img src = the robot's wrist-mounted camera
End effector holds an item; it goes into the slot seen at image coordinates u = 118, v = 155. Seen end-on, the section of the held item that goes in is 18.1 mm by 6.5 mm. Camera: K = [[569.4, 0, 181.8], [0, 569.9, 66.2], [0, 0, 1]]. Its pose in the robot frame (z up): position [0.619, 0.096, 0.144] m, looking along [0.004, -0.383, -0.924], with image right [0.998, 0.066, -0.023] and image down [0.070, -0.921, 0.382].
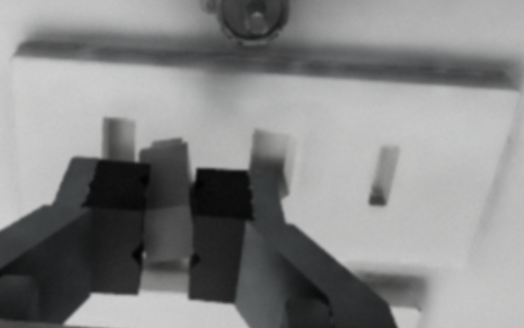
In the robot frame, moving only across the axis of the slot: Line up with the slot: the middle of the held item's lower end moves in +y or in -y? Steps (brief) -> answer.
Move right ≈ -13.2 mm, along [1.00, -0.09, 0.00]
Move away from the camera ≈ 5.5 mm, along [-0.09, -1.00, 0.00]
y: -13.2 × -0.09 + 5.5 × -1.0 = -4.3 mm
So: -y

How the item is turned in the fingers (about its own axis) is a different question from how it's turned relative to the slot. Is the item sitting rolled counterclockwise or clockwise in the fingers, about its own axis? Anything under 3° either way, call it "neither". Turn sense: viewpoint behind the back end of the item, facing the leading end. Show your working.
Across its leading end, its midline runs from (158, 181) to (188, 177)
Square in the fingers, that would run from (158, 178) to (188, 181)
So it's rolled about 13° counterclockwise
So: counterclockwise

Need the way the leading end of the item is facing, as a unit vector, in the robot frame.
[0.01, -0.22, -0.97]

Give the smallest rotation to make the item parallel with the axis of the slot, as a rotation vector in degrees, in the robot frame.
[13, 1, 0]

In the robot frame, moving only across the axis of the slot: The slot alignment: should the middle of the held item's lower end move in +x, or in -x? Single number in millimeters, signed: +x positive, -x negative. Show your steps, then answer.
Move right ≈ -13.2 mm, along [1.00, -0.09, 0.00]
Move away from the camera ≈ 5.5 mm, along [-0.09, -1.00, 0.00]
x: -13.2 × 1.0 + 5.5 × -0.09 = -13.7 mm
So: -13.7

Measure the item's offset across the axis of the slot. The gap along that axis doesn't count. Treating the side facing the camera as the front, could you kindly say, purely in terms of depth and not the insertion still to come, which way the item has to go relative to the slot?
Toward the back

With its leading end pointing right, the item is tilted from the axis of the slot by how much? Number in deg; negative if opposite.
+2

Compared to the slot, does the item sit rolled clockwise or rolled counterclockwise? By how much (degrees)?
counterclockwise, 13°

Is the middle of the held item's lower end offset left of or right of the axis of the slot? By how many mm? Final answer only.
right, 13.2 mm

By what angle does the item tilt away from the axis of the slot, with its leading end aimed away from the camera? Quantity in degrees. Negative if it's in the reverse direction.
+13

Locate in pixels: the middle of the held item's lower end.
(173, 179)

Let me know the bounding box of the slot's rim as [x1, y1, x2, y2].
[101, 116, 136, 192]

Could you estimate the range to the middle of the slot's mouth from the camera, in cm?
14.0 cm

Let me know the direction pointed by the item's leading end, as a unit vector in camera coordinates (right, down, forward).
[0.02, -0.16, 0.99]

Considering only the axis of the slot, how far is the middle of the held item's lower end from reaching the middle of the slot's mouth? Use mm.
14.9 mm

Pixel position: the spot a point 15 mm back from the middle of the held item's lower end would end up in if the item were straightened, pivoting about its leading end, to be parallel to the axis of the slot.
(170, 224)

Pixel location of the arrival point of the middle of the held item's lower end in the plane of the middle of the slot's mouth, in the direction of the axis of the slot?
(175, 144)
